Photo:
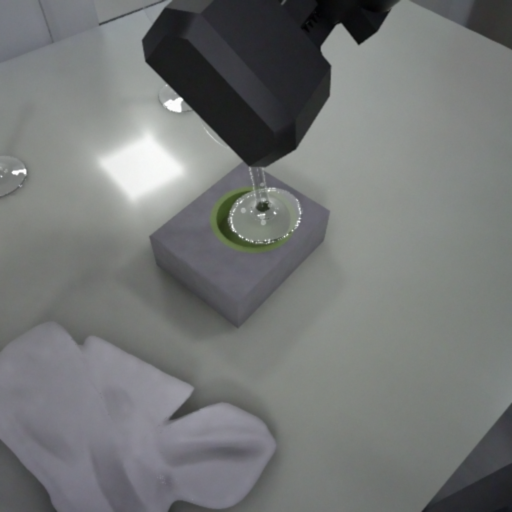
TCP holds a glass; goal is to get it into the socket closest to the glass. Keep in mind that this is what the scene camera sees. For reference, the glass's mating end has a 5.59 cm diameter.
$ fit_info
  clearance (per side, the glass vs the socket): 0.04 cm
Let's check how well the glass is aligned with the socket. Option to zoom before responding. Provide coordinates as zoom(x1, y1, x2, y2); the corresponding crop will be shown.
zoom(180, 90, 370, 280)
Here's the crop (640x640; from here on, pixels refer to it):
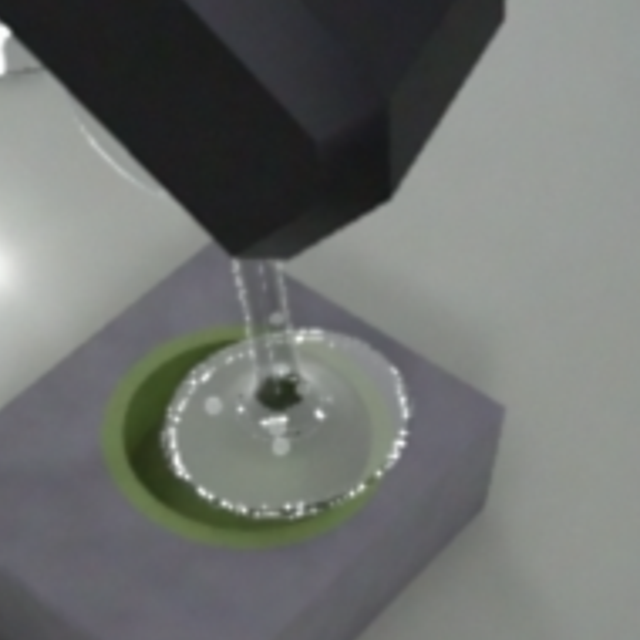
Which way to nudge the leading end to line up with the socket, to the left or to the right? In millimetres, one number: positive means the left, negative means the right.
8.9
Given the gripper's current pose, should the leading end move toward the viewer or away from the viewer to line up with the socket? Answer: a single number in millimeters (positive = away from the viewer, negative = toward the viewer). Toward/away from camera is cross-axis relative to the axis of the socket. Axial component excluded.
3.1
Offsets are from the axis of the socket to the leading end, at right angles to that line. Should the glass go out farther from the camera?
Yes
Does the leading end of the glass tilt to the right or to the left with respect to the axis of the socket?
Right
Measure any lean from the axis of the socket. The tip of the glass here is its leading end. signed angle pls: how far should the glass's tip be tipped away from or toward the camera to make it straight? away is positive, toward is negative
+3.4°
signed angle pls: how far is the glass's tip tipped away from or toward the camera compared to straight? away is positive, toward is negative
-3.4°
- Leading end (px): [287, 426]
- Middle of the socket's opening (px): [247, 430]
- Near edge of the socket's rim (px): [242, 531]
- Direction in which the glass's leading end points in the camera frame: [0.14, 0.63, 0.76]
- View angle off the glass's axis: 44.5 deg
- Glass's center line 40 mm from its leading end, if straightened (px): [294, 298]
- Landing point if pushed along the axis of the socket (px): [286, 442]
